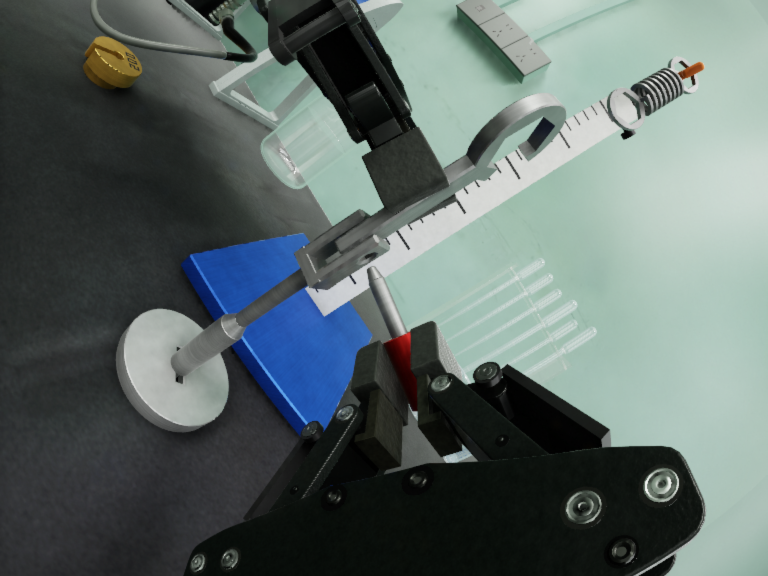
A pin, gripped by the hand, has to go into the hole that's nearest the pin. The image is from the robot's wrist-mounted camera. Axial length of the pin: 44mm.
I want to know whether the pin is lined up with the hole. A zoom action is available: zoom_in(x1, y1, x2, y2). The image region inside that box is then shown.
zoom_in(320, 230, 450, 360)
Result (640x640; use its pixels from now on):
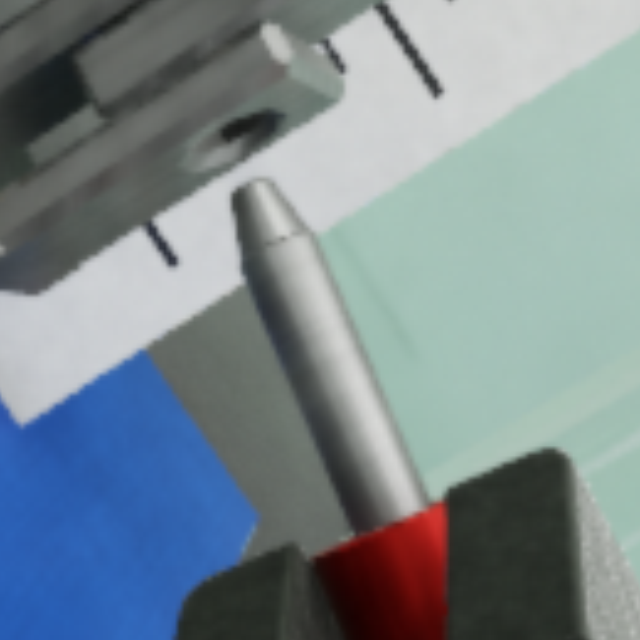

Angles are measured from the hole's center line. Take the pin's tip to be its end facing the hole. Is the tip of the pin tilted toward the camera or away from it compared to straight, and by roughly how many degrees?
Toward the camera, 5.1°

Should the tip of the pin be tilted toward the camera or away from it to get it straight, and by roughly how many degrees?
Away from the camera, 5.1°
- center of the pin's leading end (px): [249, 184]
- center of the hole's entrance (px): [232, 139]
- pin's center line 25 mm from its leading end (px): [415, 572]
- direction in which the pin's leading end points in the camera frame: [-0.39, -0.91, 0.12]
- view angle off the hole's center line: 72.3 degrees
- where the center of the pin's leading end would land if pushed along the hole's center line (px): [221, 130]
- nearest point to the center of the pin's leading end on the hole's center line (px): [259, 191]
